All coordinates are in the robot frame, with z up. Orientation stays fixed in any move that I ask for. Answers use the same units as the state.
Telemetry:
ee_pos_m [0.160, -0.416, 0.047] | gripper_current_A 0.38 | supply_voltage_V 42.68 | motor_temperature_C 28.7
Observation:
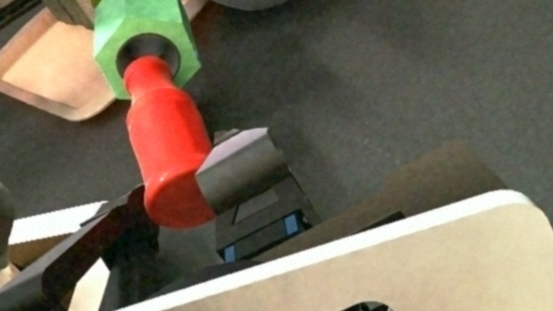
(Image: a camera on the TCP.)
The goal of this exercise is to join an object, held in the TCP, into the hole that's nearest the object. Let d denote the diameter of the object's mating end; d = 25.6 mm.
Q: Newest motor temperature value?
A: 28.7 C
